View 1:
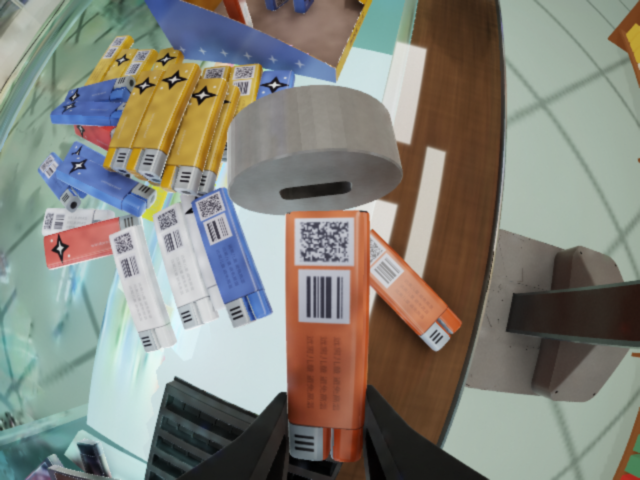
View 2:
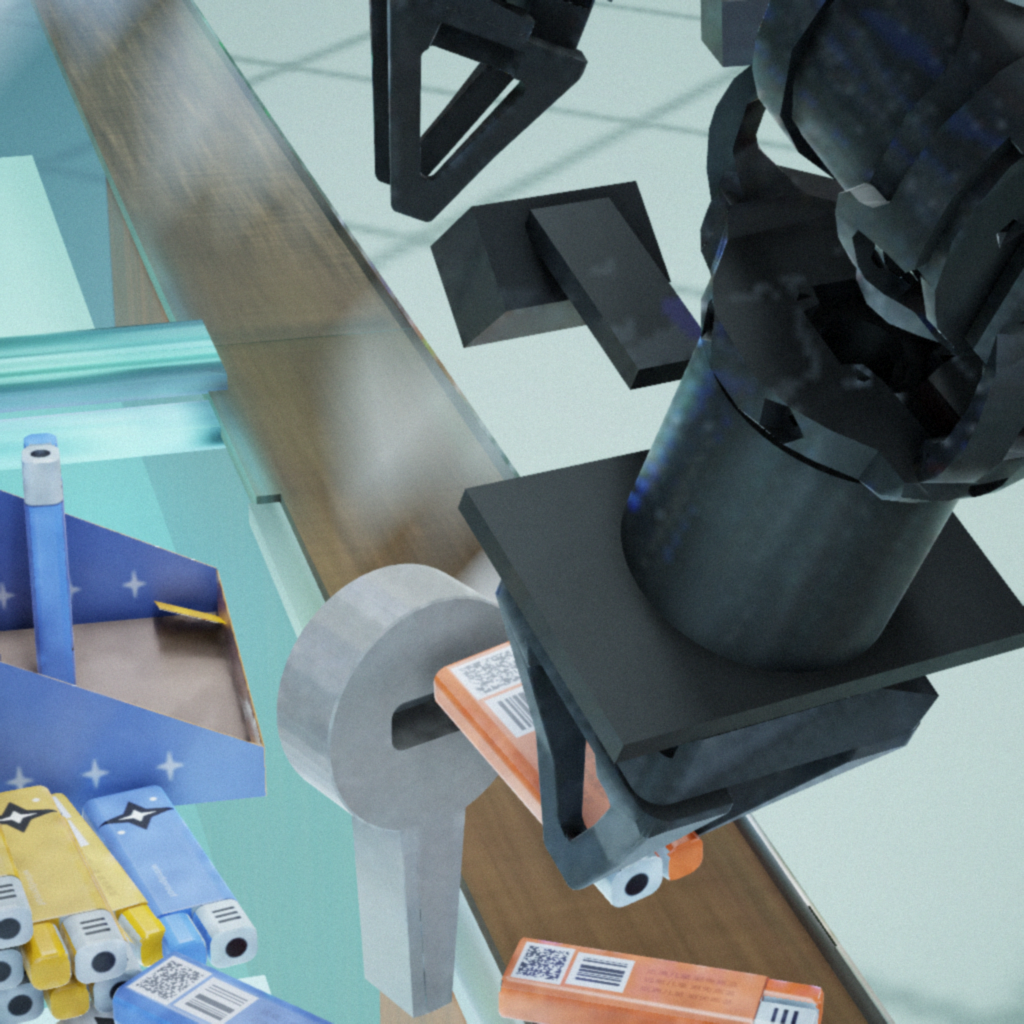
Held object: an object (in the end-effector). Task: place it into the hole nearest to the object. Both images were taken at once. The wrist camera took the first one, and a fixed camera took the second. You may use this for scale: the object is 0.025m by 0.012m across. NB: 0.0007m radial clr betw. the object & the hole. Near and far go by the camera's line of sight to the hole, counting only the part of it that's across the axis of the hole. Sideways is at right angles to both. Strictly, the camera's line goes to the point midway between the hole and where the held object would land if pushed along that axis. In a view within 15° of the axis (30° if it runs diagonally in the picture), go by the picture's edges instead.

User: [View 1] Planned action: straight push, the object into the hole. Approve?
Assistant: Not yet. Tilt the object's rear end 7 degrees right and 10 degrees towards the camera, pivoting on its leading end. Turn it 9 degrees clockwise, as seen from its rear end. Shift the object 3 mm left and 18 mm away from the camera. Then guide it straight in.
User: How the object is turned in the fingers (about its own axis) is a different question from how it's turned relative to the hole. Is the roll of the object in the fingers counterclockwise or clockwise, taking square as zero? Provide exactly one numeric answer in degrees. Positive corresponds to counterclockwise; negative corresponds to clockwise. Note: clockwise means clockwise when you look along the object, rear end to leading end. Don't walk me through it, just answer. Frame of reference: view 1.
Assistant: +10
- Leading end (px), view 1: (327, 212)
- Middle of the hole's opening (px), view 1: (316, 190)
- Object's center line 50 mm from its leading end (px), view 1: (327, 373)
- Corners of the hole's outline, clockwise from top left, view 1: (277, 189), (352, 180), (350, 193), (283, 200)
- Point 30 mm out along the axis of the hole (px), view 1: (325, 273)
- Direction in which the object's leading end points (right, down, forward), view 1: [0.00, -1.00, 0.03]
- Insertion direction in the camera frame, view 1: [-0.11, -0.98, 0.19]
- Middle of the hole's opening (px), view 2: (434, 715)
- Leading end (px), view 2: (477, 671)
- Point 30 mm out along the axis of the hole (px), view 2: (507, 764)
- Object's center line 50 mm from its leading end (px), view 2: (584, 790)
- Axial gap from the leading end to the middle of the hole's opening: 14 mm
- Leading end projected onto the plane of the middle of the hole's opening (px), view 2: (444, 650)
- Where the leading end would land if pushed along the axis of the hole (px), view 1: (322, 171)
